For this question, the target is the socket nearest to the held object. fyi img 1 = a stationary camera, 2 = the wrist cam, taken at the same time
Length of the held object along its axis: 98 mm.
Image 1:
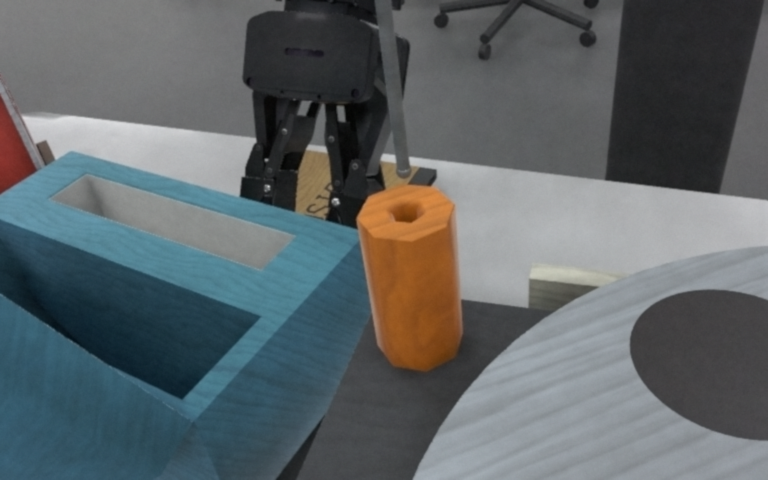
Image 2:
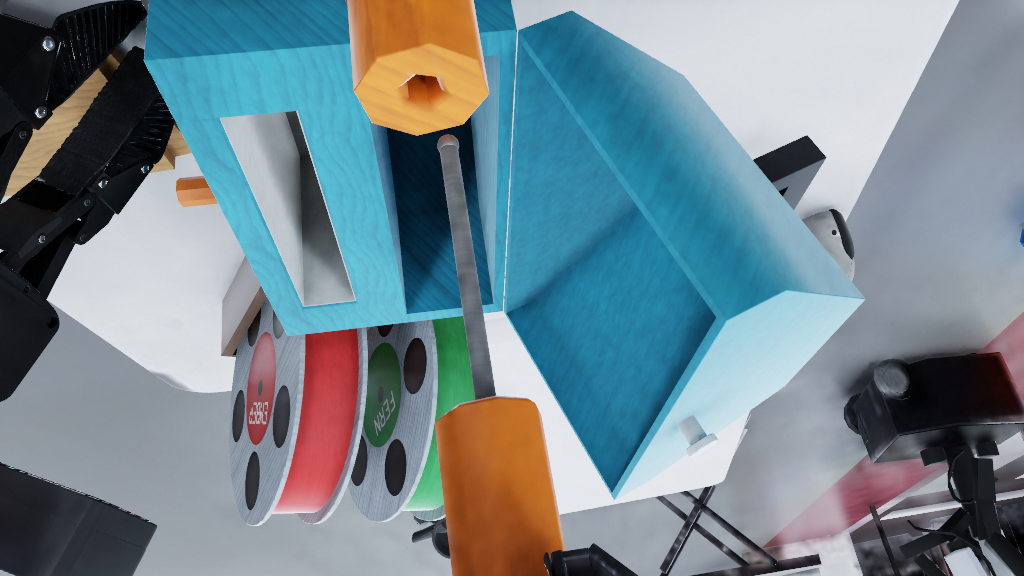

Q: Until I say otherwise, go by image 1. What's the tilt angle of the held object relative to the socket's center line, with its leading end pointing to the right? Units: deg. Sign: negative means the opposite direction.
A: 1

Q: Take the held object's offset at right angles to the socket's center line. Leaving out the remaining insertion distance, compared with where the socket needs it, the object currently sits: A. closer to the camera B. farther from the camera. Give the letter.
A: A

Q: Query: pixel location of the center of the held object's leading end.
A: [404, 177]

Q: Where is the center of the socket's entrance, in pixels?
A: [405, 210]

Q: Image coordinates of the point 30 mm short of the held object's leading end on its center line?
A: [389, 50]

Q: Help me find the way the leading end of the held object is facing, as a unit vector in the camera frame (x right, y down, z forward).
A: [0.12, 0.78, 0.62]

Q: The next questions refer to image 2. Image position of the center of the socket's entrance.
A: [423, 93]

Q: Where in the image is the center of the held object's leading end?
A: [446, 136]

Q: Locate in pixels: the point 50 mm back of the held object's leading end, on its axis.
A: [489, 425]

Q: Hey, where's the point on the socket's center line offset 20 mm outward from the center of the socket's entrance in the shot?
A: [434, 188]

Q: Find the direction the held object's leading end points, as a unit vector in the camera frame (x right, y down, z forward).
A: [-0.15, -0.88, 0.45]

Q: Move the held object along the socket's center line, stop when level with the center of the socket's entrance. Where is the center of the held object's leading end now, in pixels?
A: [439, 81]

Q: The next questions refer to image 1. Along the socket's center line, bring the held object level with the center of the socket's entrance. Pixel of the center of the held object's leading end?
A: [409, 220]
